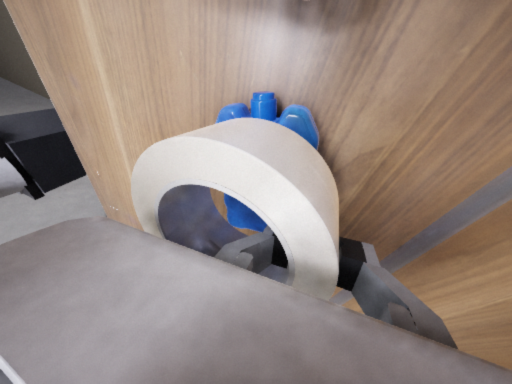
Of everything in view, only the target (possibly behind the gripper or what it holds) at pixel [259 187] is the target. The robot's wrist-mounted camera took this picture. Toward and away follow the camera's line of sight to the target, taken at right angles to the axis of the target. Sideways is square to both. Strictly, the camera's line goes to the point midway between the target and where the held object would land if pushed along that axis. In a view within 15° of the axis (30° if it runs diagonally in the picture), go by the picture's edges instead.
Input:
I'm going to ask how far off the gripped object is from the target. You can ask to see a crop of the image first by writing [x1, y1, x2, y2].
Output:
[150, 60, 420, 330]
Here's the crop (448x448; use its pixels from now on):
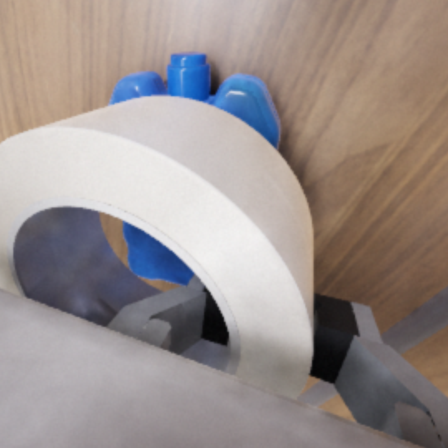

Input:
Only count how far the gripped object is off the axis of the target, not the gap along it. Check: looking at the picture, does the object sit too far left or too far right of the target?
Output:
Too far right

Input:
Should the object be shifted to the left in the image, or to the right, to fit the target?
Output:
It should be shifted to the left.

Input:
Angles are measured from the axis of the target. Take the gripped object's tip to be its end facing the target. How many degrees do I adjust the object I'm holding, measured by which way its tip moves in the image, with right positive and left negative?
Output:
-4°

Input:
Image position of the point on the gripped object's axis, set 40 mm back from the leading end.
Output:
(125, 294)

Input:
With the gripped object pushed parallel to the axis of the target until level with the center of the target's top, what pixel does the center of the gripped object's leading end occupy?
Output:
(190, 201)

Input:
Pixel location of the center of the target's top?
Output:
(180, 211)

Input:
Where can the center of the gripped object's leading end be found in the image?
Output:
(171, 233)

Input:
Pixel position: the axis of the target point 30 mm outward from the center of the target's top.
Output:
(159, 244)

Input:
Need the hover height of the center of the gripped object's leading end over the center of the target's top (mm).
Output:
29 mm

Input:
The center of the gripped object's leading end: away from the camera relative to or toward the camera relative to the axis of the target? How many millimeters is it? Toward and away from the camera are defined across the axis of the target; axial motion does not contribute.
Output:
Toward, 9 mm

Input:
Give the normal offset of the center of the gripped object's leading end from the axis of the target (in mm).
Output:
10 mm
